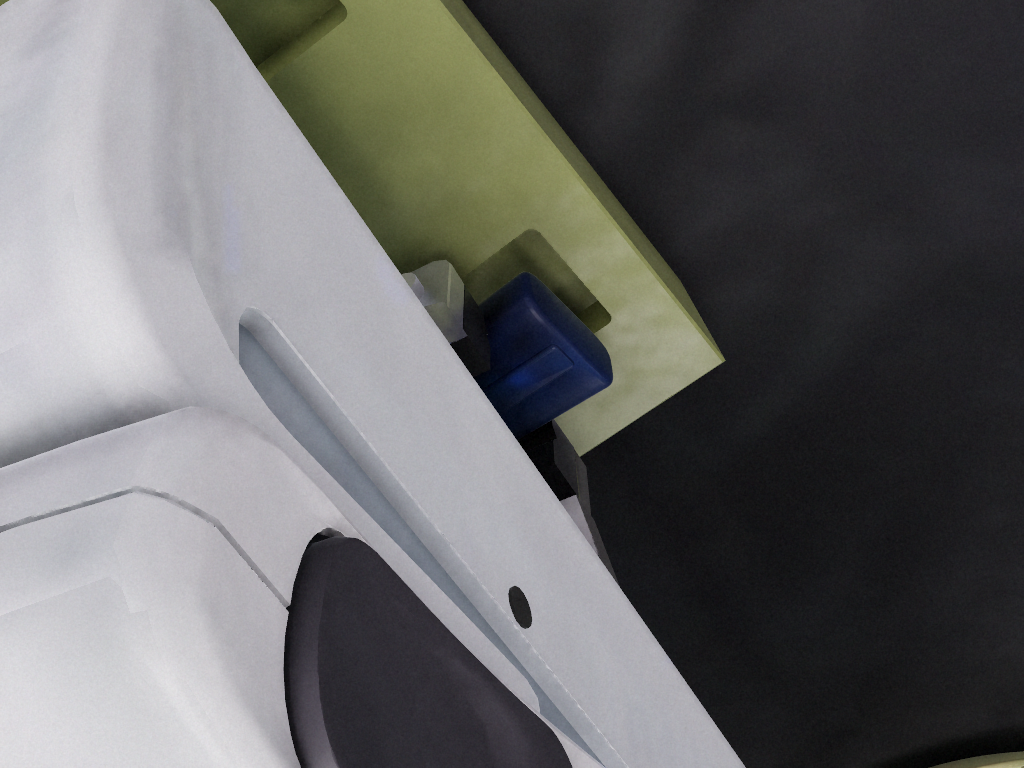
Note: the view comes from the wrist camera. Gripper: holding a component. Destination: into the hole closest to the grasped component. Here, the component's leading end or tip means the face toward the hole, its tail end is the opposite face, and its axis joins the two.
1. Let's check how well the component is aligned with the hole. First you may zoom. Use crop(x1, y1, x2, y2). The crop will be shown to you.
crop(290, 100, 780, 590)
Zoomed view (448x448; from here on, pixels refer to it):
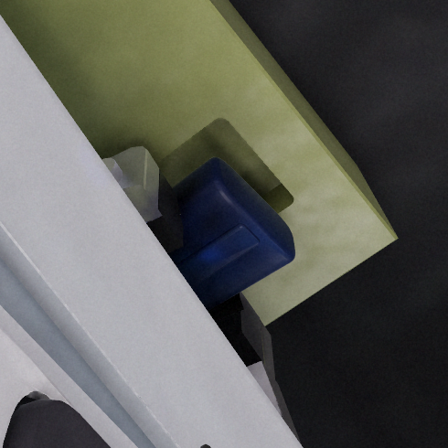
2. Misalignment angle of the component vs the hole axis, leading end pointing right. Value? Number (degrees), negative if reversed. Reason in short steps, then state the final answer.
Leading end at [185, 236]
10 mm back along its center line: [183, 265]
If it were straight, that would be at [195, 266]
The difference has a component of 10.9 px left
At about 5.0 px/mm, that's 10.9 / 5.0 = 2.2 mm
Its tail end leans asin(2.2 / 10) = 13° that way, so its leading end points right
Answer: +13
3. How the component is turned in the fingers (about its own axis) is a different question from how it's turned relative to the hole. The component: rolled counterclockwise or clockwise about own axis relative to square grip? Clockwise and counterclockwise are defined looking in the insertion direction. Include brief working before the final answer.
Across its leading end, its midline runs from [148, 201] to [221, 270]
Square in the fingers, that would run from [158, 195] to [211, 275]
So it's rolled about 13° counterclockwise
Answer: Counterclockwise
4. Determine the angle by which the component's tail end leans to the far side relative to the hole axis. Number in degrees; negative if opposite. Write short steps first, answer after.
Leading end at [185, 236]
10 mm back along its center line: [183, 265]
If it were straight, that would be at [195, 266]
The difference has a component of 3.3 px to the near side
At about 3.81 px/mm, that's 3.3 / 3.81 = 0.9 mm
Its tail end leans asin(0.9 / 10) = 5° that way, so its leading end points to the far side
Answer: -5
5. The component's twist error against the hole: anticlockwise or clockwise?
The twist error is anticlockwise.
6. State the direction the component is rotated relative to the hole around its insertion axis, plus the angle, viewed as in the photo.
counterclockwise, 6°
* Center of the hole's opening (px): [180, 216]
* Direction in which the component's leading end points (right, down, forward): [0.03, -0.60, 0.80]
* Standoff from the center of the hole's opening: 6.9 mm
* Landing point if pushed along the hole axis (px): [179, 217]
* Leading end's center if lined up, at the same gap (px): [186, 235]
